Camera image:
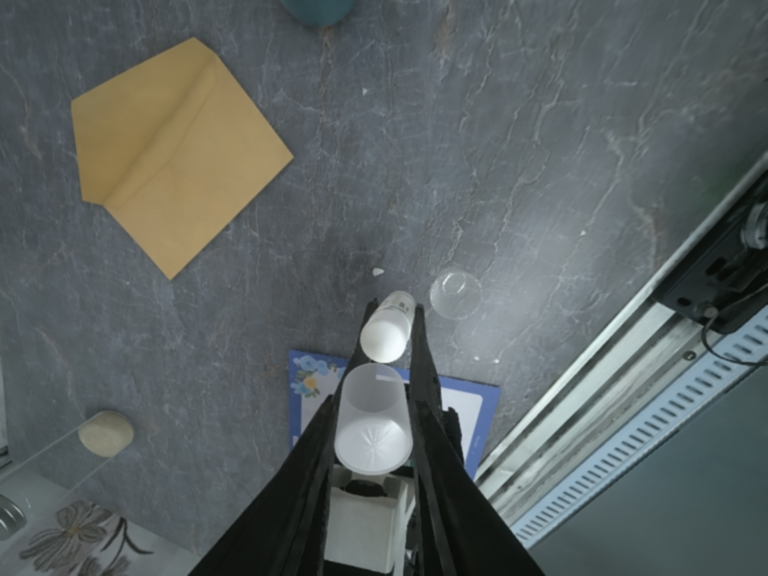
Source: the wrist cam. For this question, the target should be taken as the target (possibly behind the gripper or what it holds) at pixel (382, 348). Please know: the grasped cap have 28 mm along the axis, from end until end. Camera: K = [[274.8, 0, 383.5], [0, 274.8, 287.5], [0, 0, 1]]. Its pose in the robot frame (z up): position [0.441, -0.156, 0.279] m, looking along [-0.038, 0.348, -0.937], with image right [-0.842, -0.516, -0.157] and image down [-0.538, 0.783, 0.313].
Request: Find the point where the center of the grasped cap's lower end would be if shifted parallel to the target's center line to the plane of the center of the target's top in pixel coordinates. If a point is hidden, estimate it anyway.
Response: (382, 358)
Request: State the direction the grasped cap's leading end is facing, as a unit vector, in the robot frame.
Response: [0.17, 0.10, -0.98]
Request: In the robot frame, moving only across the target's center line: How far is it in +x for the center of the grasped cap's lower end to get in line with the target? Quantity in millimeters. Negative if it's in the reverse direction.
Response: 2.9
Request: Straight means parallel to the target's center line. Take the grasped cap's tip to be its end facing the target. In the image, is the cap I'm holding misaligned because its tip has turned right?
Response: No
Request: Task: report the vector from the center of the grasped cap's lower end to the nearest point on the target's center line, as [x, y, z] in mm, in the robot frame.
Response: [2.9, -4.6, 0.0]
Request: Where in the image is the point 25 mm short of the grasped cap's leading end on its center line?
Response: (373, 440)
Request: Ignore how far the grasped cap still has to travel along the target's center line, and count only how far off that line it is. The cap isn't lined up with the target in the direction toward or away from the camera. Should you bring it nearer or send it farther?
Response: Nearer
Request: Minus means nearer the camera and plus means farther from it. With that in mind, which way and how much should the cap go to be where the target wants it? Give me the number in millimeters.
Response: -5.2 mm
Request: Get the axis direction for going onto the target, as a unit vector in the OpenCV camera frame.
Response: [0.16, -0.31, 0.94]
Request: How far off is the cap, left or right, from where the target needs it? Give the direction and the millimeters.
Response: 1.4 mm right
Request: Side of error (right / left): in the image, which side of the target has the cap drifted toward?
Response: Right
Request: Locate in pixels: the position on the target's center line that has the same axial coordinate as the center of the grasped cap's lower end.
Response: (373, 378)
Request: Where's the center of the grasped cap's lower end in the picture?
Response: (373, 389)
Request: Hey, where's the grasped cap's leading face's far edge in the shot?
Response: (366, 413)
